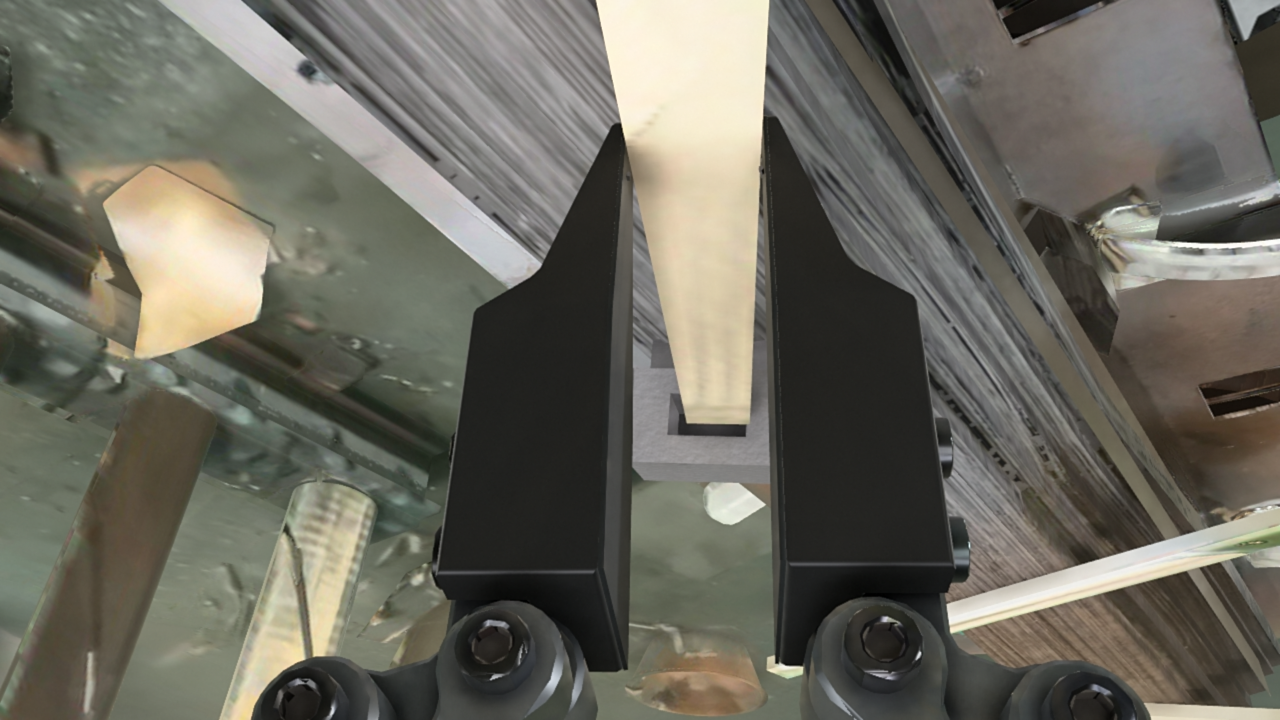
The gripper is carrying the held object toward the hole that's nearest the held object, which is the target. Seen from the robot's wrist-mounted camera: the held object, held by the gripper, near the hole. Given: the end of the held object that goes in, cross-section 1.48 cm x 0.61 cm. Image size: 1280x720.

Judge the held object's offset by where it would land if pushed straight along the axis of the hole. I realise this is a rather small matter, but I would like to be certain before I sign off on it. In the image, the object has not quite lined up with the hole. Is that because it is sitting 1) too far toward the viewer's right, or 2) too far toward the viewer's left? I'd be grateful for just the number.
1
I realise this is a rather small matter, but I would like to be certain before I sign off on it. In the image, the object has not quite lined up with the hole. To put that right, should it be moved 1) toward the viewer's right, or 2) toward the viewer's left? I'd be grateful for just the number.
2
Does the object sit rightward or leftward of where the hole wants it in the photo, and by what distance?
Rightward, 2.7 mm
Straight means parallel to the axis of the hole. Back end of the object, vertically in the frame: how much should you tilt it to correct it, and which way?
3°, down
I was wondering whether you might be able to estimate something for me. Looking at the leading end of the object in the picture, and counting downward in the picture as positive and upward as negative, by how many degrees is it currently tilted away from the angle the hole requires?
+3°
